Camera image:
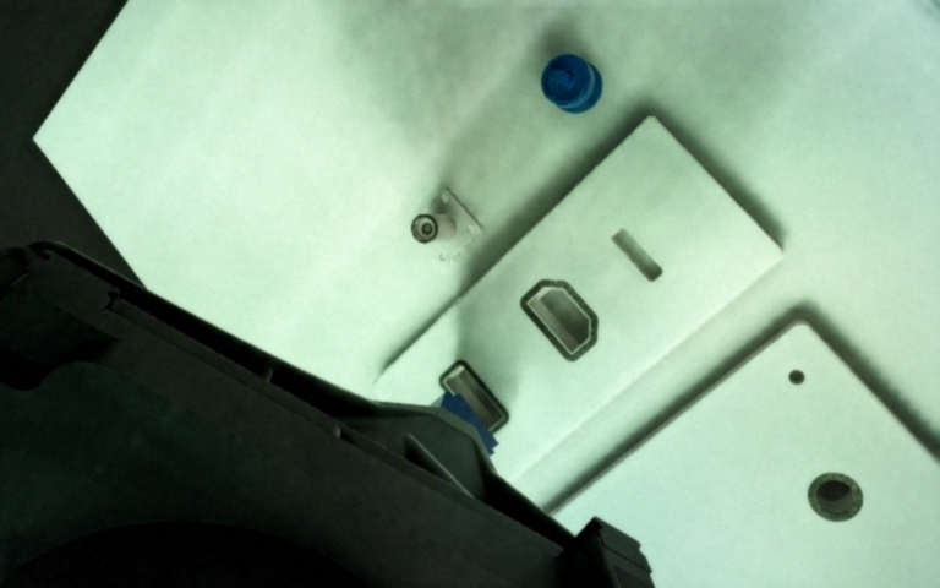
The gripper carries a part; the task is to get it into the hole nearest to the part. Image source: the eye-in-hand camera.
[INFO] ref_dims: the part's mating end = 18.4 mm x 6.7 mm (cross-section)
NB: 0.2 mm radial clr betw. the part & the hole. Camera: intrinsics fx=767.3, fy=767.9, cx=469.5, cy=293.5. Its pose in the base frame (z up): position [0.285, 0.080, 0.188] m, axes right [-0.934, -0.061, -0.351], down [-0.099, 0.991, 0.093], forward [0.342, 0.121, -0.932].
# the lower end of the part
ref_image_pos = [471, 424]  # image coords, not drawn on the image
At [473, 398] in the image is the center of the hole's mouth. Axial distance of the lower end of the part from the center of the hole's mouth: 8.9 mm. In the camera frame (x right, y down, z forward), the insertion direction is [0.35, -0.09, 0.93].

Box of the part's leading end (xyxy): [443, 392, 499, 457]
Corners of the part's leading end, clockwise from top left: [443, 406], [459, 392], [499, 443], [482, 457]
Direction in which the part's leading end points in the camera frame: [0.36, -0.04, 0.93]
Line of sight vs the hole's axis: 24 degrees
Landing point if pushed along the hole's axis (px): [481, 417]
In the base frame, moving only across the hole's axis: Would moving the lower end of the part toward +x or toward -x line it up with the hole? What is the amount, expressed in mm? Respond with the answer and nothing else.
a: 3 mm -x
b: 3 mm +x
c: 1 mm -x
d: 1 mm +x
b
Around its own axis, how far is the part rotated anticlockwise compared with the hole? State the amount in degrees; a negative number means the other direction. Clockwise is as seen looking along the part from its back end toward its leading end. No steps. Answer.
-1
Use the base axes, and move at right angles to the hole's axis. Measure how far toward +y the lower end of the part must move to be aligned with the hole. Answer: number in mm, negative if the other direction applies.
-5
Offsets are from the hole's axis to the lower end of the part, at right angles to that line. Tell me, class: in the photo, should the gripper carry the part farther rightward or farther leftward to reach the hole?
It should carry it farther leftward.
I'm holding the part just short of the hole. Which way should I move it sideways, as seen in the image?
Left.
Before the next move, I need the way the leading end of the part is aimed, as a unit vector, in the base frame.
[-0.02, 0.05, -1.00]
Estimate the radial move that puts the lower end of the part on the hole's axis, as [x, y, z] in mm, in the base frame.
[3.0, -5.2, 0.0]
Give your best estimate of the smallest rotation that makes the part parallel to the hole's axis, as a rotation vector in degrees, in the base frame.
[-3, -1, 0]
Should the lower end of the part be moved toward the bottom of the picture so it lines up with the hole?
No
